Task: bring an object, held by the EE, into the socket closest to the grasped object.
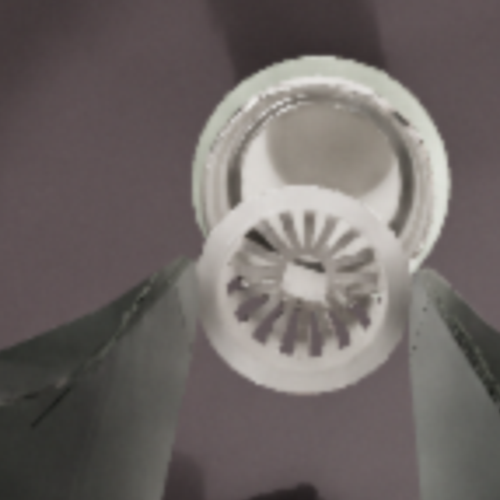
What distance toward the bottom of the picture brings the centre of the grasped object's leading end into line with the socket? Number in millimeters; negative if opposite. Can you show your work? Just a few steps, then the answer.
Leading end at (306, 272), socket at (316, 198)
Gap along the axis ≈ 0.5 mm
Pushed straight in, it lands at (306, 272)
Its miss has a component of 73.2 px toward the bottom of the picture
Scale that way ≈ 4.55 px/mm
Offset = 73.2 / 4.55 = 16.1 mm
So: -16.1
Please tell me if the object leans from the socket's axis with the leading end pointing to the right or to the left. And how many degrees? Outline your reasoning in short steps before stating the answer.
Leading end at (306, 272)
10 mm back along its center line: (304, 284)
If it were straight, that would be at (303, 285)
The difference has a component of 0.4 px to the right
At about 4.95 px/mm, that's 0.4 / 4.95 = 0.1 mm
Its rear end leans asin(0.1 / 10) = 1° that way, so its leading end points to the left
So: Left, 1 degree
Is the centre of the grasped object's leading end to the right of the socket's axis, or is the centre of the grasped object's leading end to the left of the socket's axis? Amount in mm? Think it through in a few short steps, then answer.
Leading end at (306, 272), socket at (316, 198)
Gap along the axis ≈ 0.5 mm
Pushed straight in, it lands at (306, 272)
Its miss has a component of 10.3 px to the left
Scale that way ≈ 4.69 px/mm
Offset = 10.3 / 4.69 = 2.2 mm
So: Left, 2.2 mm
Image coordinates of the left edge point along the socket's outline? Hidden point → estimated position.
(204, 197)
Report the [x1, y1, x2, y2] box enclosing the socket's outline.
[206, 87, 428, 305]
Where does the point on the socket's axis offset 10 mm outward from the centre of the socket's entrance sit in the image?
(314, 207)
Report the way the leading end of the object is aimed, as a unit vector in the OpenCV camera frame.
[0.02, 0.00, 1.00]
